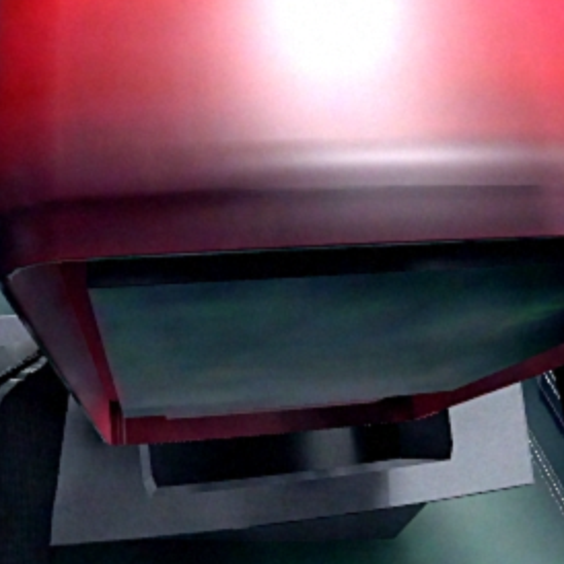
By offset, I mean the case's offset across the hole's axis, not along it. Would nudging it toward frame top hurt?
Yes
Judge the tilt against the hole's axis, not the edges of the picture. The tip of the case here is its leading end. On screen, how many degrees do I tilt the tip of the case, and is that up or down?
4°, up
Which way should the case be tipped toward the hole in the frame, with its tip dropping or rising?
rising
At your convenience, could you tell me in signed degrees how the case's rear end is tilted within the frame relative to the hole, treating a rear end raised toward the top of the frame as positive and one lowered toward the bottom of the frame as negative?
+4°
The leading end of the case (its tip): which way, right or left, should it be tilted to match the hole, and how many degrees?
Right, 2°
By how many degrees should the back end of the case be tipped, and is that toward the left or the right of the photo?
2°, toward the left.
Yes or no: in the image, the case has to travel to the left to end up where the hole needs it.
No
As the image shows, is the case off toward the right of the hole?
No
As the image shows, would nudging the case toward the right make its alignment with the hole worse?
No
